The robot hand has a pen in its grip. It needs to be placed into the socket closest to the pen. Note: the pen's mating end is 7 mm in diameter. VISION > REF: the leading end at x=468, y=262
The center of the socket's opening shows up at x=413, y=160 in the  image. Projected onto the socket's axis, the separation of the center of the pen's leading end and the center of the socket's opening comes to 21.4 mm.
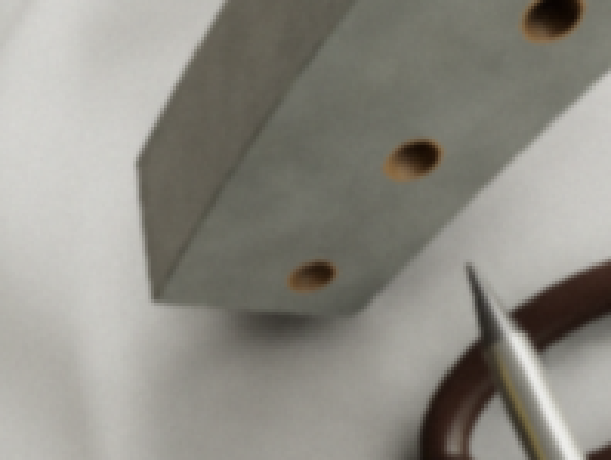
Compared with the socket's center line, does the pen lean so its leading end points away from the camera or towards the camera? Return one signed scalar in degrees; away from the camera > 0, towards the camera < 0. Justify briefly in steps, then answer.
Leading end at x=468, y=262
20 mm back along its center line: x=522, y=382
If it were straight, that would be at x=519, y=380
The difference has a component of 3.5 px away from the camera
At about 2.27 px/mm, that's 3.5 / 2.27 = 1.5 mm
Its back end leans asin(1.5 / 20) = 4° that way, so its leading end points towards the camera
Final answer: -4

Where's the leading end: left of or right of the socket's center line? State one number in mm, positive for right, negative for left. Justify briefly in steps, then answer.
Leading end at x=468, y=262, socket at x=413, y=160
Gap along the axis ≈ 21.4 mm
Pushed straight in, it lands at x=424, y=156
Its miss has a component of 11.7 px right
Scale that way ≈ 6.17 px/mm
Offset = 11.7 / 6.17 = 1.9 mm
Final answer: 1.9
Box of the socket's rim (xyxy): [387, 141, 439, 178]
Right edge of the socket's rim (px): x=439, y=149
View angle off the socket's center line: 52 deg
